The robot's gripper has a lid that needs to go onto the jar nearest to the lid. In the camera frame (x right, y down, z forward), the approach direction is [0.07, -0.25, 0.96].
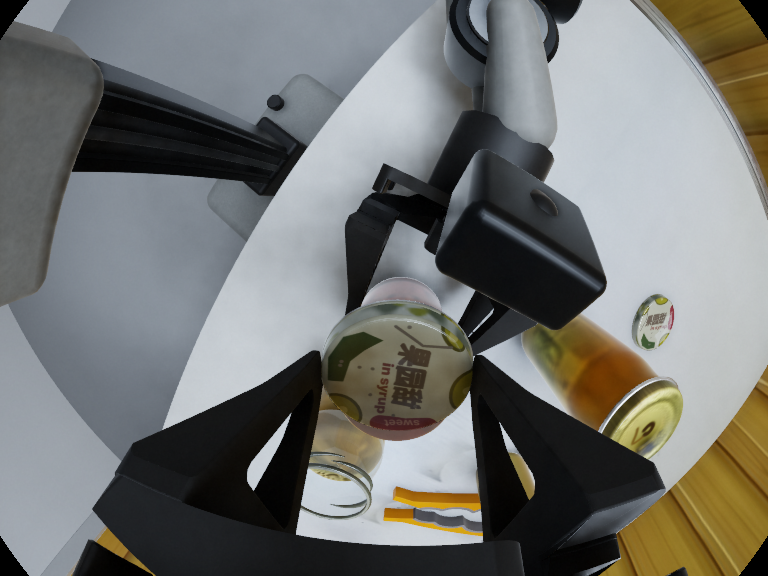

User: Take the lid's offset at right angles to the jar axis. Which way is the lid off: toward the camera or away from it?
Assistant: Toward the camera, 23.2 mm.
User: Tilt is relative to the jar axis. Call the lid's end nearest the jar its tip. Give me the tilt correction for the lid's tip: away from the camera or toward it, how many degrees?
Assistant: Away from the camera, 9°
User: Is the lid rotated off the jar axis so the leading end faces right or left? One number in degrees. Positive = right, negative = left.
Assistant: -1
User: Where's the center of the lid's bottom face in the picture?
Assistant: [397, 366]
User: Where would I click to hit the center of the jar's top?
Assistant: [394, 402]
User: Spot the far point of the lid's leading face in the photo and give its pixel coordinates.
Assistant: [393, 417]
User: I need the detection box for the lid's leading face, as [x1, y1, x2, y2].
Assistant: [323, 298, 472, 417]
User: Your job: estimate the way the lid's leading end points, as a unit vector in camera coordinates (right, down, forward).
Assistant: [0.06, -0.40, 0.91]
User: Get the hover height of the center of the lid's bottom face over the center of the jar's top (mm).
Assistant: 8.4
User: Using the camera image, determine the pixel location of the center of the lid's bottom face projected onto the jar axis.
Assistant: [394, 413]
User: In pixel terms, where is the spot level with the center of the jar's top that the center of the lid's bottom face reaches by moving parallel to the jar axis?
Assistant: [397, 356]
